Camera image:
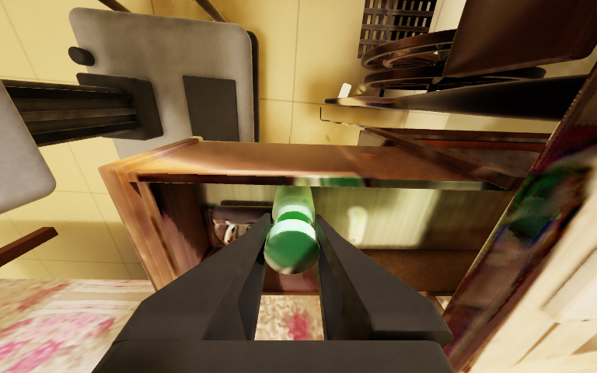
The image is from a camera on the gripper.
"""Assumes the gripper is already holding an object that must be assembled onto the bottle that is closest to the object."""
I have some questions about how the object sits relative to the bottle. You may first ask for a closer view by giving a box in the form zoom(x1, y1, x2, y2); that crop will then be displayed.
zoom(230, 180, 330, 280)
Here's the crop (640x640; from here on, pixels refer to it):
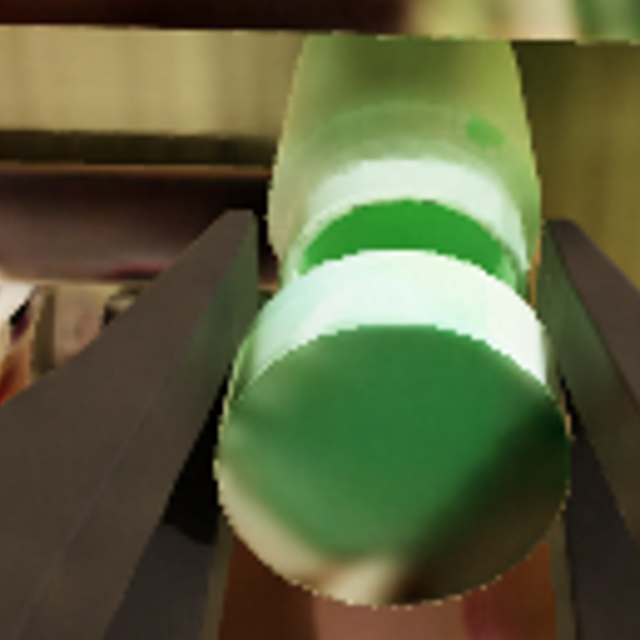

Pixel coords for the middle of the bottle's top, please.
(403, 298)

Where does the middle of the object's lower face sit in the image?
(396, 387)

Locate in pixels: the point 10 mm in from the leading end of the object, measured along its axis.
(395, 466)

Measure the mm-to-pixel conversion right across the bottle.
10.2

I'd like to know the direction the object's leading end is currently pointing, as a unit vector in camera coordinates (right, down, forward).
[-0.03, -0.36, 0.93]

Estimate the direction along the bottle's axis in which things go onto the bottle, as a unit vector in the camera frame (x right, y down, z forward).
[-0.02, -0.43, 0.90]

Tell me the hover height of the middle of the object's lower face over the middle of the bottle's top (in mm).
10 mm

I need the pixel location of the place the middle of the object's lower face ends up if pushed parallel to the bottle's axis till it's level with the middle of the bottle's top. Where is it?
(397, 314)

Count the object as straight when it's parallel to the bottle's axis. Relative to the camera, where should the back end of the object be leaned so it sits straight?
Away from the camera

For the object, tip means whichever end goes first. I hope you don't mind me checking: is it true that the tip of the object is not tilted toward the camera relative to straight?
Yes

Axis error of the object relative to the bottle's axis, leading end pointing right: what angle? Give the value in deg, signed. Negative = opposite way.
0

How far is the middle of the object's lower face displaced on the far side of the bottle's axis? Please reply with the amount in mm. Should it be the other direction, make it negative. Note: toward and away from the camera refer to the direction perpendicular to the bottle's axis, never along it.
2

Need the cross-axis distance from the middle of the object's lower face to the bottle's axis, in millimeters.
2 mm
